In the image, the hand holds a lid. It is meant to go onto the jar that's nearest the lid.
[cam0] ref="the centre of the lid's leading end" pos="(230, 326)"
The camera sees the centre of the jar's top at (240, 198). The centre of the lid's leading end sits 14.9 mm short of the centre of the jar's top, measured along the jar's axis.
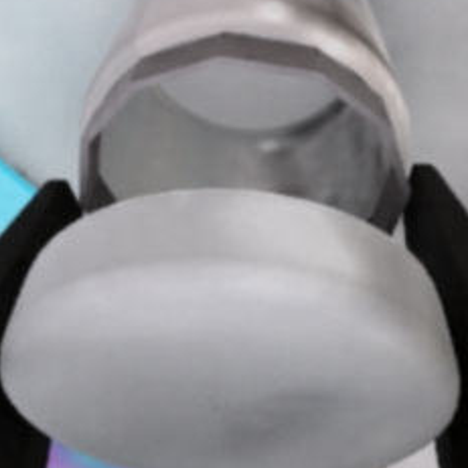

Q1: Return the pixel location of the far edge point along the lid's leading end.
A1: (224, 415)

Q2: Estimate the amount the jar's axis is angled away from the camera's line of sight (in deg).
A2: 47 deg

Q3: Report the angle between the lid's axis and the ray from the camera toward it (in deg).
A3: 62 deg

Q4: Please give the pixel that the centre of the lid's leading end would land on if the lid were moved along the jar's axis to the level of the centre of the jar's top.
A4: (236, 243)

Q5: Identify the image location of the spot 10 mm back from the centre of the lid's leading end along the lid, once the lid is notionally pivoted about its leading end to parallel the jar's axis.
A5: (225, 399)

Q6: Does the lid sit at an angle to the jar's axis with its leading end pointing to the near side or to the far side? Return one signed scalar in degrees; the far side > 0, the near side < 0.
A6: -4

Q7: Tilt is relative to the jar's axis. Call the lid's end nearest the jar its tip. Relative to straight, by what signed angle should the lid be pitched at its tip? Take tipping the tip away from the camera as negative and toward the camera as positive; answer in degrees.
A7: -4°

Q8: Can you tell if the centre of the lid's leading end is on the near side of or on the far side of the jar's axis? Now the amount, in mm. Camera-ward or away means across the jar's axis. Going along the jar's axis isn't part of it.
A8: far side, 11 mm
